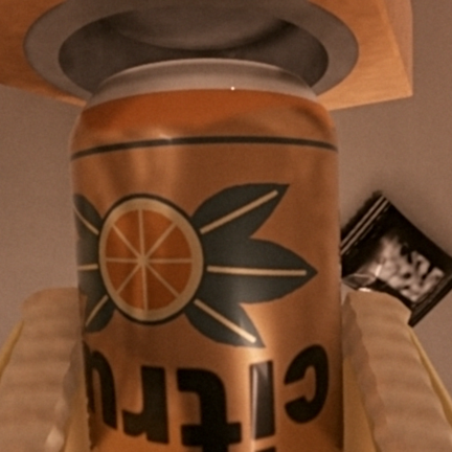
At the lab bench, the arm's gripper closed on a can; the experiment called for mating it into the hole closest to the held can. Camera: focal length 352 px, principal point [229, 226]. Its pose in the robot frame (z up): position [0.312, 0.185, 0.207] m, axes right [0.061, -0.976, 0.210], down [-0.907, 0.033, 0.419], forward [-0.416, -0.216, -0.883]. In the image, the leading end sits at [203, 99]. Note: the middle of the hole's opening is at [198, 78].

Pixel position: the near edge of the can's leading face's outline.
[203, 55]

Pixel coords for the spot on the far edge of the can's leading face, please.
[203, 122]

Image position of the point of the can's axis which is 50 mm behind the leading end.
[212, 291]

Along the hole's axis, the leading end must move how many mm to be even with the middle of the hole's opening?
6.6 mm

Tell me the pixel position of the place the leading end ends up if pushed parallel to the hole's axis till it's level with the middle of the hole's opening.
[203, 72]

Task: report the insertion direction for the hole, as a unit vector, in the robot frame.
[0.92, 0.00, -0.38]

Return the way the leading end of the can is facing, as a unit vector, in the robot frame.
[0.93, 0.02, -0.37]

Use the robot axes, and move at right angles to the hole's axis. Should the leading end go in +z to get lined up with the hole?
No

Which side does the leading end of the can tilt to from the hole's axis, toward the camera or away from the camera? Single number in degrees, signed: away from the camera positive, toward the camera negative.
-1

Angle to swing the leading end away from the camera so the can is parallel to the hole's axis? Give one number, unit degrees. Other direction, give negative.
1

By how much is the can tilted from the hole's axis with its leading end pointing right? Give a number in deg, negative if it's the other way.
-1

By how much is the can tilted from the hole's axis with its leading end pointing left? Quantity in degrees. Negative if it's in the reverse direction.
1

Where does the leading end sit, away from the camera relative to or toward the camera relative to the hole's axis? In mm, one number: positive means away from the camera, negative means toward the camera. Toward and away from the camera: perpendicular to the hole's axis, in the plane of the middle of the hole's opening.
-3.9

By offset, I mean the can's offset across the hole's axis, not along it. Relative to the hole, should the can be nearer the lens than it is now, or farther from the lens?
Farther
